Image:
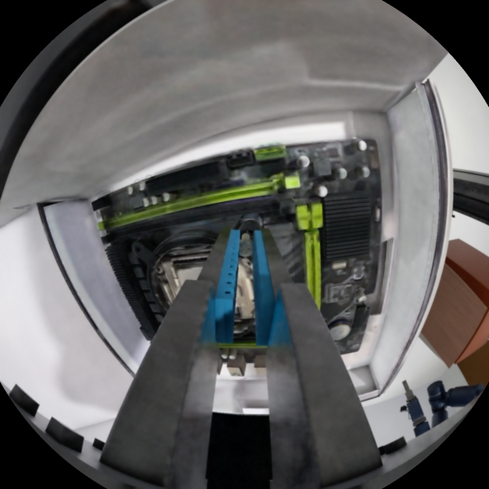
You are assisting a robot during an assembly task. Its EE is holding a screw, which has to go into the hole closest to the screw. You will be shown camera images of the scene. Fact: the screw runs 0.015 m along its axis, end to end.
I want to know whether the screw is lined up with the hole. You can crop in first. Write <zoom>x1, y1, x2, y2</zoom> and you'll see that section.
<zoom>180, 160, 280, 260</zoom>
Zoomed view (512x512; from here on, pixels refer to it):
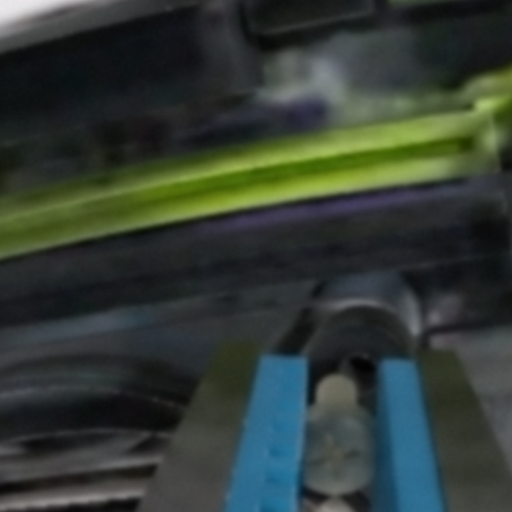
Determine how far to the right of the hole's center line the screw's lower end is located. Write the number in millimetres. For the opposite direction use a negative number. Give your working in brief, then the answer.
Leading end at (336, 391), hole at (358, 374)
Gap along the axis ≈ 5.8 mm
Pushed straight in, it lands at (343, 373)
Its miss has a component of 14.7 px to the left
Scale that way ≈ 9.41 px/mm
Offset = 14.7 / 9.41 = 1.6 mm
Final answer: -1.6
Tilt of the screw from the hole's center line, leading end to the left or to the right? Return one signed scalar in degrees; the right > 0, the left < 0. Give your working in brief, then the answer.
Leading end at (336, 391)
10 mm back along its center line: (335, 432)
If it were straight, that would be at (322, 427)
The difference has a component of 13.7 px to the right
At about 10.92 px/mm, that's 13.7 / 10.92 = 1.3 mm
Its tail end leans asin(1.3 / 10) = 7° that way, so its leading end points to the left
Final answer: -7
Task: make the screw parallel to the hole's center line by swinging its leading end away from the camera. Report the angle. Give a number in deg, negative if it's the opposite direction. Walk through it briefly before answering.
If it were straight, the screw would be seen about 21° from end-on
It's seen about 22° from end-on
Its tail end leans 22 - 21 = 1° further from the camera, so its leading end points nearer to the camera
Final answer: 1
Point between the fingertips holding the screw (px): (335, 438)
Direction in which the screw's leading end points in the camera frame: [0.02, -0.41, 0.91]
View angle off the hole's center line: 19°
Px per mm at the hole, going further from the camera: 8.9
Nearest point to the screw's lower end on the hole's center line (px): (352, 392)
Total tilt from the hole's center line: 7°
